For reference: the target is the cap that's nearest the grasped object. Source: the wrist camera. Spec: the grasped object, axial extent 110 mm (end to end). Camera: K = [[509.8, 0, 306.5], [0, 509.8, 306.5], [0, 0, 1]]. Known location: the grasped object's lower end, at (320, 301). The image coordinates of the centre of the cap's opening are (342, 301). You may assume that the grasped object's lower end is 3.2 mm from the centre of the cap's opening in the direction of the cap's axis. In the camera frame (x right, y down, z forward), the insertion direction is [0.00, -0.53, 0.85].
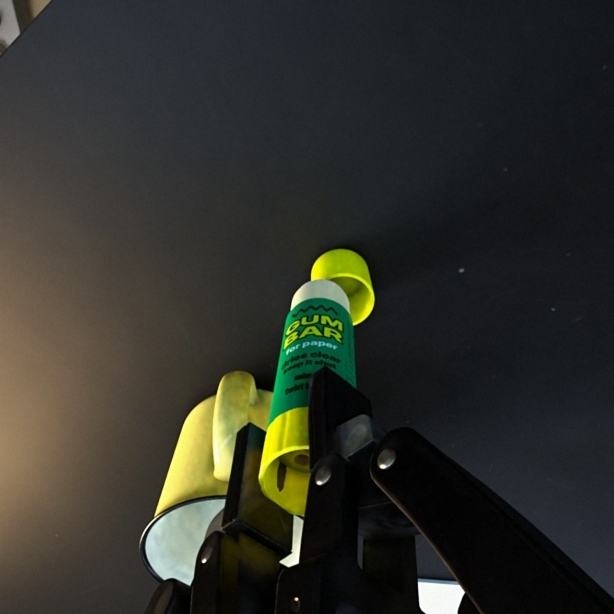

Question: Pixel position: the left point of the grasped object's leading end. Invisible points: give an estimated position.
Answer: (295, 303)
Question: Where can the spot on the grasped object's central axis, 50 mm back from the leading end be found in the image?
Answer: (317, 362)
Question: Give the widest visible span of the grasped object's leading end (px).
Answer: 52 px
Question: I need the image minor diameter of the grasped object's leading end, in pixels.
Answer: 45 px
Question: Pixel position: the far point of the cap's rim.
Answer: (344, 325)
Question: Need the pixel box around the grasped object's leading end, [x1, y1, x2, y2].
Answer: [295, 278, 346, 323]
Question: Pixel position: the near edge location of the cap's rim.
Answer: (341, 276)
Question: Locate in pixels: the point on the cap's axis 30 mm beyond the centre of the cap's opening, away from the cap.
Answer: (346, 337)
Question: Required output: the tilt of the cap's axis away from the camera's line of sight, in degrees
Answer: 31°
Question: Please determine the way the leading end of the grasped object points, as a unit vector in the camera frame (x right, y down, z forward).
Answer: [0.05, -0.49, 0.87]
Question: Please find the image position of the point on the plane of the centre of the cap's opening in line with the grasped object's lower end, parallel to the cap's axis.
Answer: (320, 298)
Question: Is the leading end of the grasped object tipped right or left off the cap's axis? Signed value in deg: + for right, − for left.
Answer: 3
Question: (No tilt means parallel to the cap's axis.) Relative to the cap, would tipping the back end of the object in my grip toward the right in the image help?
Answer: Yes
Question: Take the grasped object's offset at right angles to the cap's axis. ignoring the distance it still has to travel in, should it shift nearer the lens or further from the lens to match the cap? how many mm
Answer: further from the lens, 3 mm
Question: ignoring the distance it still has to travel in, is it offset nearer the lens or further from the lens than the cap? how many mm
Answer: nearer the lens, 3 mm
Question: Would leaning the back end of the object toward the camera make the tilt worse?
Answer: Yes
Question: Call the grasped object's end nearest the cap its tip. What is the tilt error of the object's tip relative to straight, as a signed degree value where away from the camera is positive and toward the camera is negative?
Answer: +3°
